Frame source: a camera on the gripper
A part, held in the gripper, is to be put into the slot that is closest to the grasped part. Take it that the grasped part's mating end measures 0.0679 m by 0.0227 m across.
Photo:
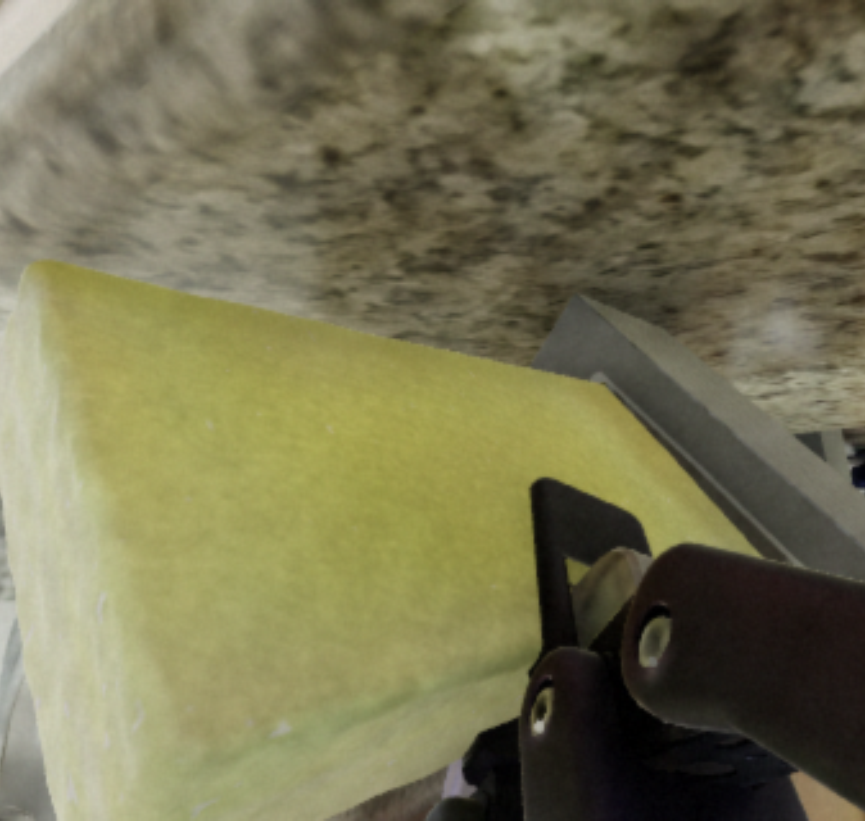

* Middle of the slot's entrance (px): x=660, y=502
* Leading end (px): x=659, y=502
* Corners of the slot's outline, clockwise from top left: x=602, y=378, x=801, y=568, x=728, y=652, x=553, y=452
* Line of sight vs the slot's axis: 32°
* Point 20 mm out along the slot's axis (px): x=612, y=502
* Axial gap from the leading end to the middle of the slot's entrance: 1 mm
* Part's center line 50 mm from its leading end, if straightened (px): x=514, y=502
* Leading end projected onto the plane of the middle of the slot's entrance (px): x=662, y=502
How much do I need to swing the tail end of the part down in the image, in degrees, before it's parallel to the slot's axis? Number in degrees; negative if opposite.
-1
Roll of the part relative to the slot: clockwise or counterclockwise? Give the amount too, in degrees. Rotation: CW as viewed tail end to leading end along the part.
Clockwise, 4°
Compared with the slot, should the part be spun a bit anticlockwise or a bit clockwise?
anticlockwise
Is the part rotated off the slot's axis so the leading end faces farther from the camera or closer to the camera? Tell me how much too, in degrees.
Farther, 1°
